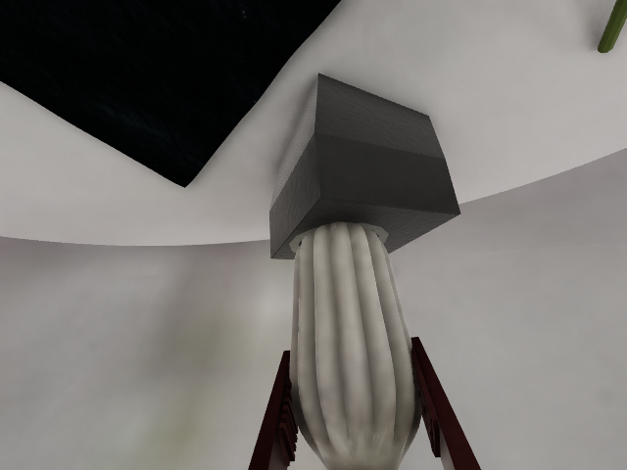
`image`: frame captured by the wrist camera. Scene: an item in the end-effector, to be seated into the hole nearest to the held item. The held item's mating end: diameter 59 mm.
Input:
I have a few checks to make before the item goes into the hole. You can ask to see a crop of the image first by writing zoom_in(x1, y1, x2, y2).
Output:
zoom_in(170, 70, 540, 440)
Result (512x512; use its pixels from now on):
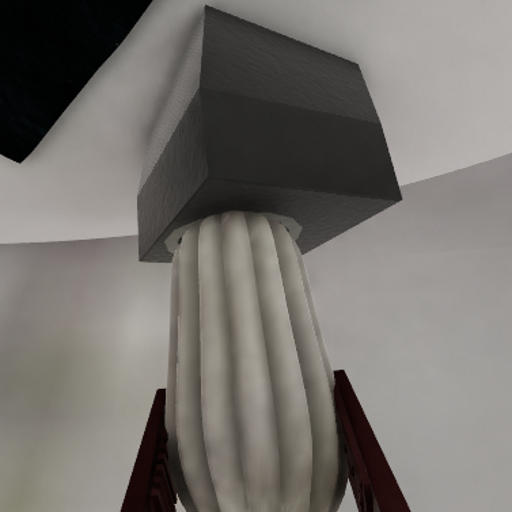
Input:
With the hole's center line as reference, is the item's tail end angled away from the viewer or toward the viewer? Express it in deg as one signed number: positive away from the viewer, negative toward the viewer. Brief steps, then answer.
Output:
If it were straight, the item would be seen about 71° from end-on
It's seen about 52° from end-on
Its tail end leans 71 - 52 = 19° toward the viewer, so its leading end points away from the viewer
So: -19
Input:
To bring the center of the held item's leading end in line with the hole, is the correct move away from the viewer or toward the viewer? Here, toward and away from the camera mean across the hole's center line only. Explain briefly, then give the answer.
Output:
Leading end at (233, 241), hole at (232, 240)
Gap along the axis ≈ 9.6 mm
Pushed straight in, it lands at (231, 223)
Its miss has a component of 17.0 px toward the viewer
Scale that way ≈ 0.7 px/mm
Offset = 17.0 / 0.7 = 24.3 mm
So: away
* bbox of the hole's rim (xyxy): [177, 218, 288, 257]
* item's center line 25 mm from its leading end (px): (238, 286)
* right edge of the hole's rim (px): (289, 233)
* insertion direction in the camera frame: [-0.08, -0.93, 0.37]
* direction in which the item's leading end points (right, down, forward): [-0.03, -0.76, 0.64]
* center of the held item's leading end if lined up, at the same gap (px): (234, 257)
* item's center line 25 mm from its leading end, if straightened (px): (239, 293)
